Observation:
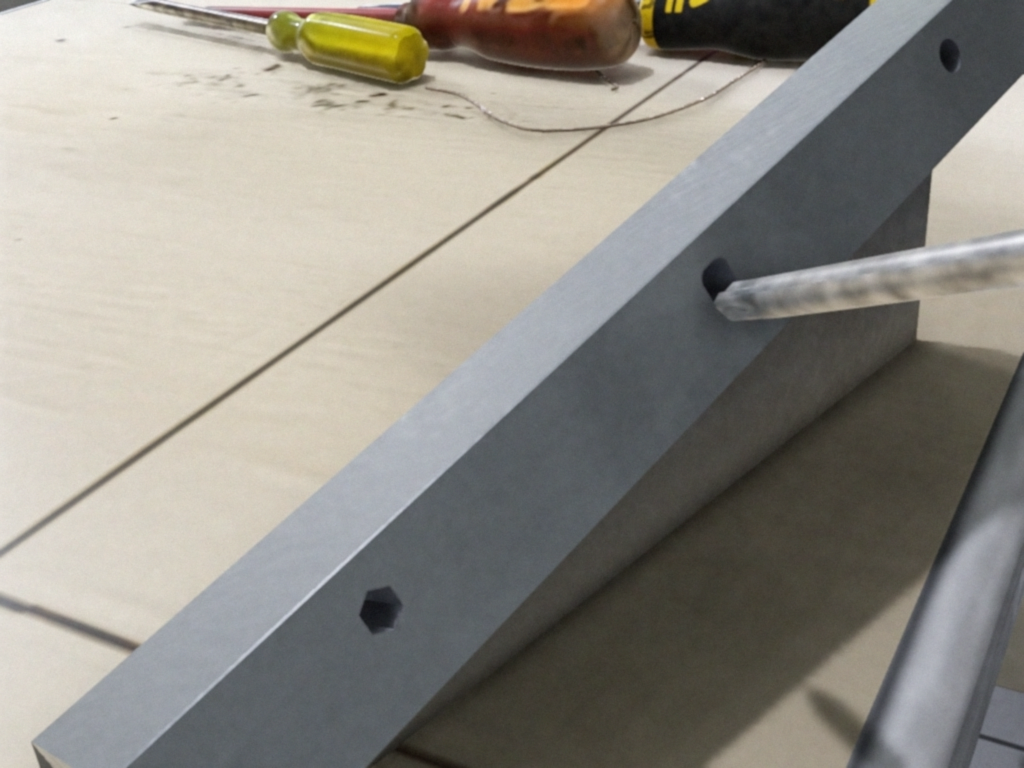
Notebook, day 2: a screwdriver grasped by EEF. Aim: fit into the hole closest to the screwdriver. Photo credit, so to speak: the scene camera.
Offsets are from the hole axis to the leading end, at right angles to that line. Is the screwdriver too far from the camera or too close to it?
Too close to the camera, by 4 mm.

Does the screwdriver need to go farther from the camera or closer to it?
Farther from the camera, by 4 mm.

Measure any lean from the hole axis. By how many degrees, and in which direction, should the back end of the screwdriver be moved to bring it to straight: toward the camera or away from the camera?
15°, away from the camera

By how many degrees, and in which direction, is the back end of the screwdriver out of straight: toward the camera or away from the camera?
15°, toward the camera

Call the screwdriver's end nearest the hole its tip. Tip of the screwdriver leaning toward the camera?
No

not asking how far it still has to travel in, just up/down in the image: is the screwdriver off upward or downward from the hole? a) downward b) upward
a

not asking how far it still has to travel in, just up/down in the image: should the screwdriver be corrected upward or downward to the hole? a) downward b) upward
b
